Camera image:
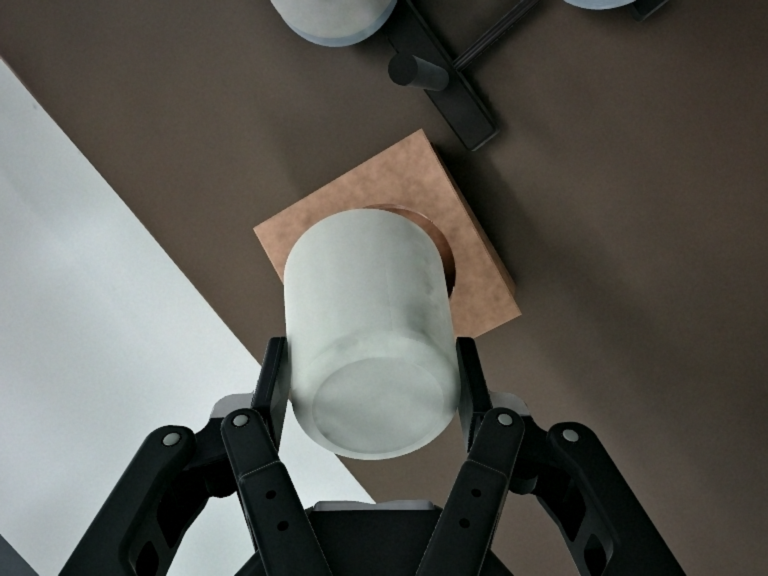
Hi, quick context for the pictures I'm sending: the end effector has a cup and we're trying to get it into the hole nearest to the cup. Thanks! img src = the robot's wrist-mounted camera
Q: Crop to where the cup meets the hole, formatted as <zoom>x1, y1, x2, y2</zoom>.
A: <zoom>190, 110, 490, 410</zoom>
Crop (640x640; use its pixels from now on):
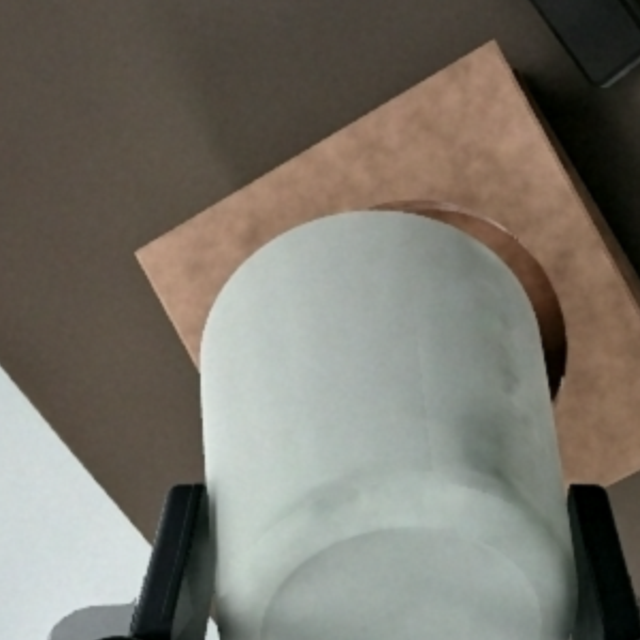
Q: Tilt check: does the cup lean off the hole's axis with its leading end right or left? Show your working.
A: Leading end at (372, 369)
50 mm back along its center line: (387, 507)
If it were straight, that would be at (321, 389)
The difference has a component of 58.4 px right
At about 5.47 px/mm, that's 58.4 / 5.47 = 10.7 mm
Its back end leans asin(10.7 / 50) = 12° that way, so its leading end points left
So: left
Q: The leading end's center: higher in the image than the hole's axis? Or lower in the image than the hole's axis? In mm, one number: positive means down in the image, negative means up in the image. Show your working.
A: Leading end at (372, 369), hole at (415, 351)
Gap along the axis ≈ 44.2 mm
Pushed straight in, it lands at (402, 357)
Its miss has a component of 5.8 px down in the image
Scale that way ≈ 3.75 px/mm
Offset = 5.8 / 3.75 = 1.5 mm
So: 1.5
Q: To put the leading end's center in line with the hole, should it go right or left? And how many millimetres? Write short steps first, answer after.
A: Leading end at (372, 369), hole at (415, 351)
Gap along the axis ≈ 44.2 mm
Pushed straight in, it lands at (402, 357)
Its miss has a component of 12.7 px left
Scale that way ≈ 3.72 px/mm
Offset = 12.7 / 3.72 = 3.4 mm
So: 3.4 mm right
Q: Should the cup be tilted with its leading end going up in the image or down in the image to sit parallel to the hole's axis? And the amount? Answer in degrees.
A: 26° down
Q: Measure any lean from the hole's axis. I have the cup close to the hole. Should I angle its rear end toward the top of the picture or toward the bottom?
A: Top
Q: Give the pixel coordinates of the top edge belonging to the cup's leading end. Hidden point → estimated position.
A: (377, 209)
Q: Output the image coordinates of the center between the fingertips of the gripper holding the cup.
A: (389, 502)
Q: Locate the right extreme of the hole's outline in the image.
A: (567, 352)
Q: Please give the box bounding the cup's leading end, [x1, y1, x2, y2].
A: [200, 209, 540, 504]
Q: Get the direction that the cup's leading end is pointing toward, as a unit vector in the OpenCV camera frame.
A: [-0.09, -0.51, 0.85]
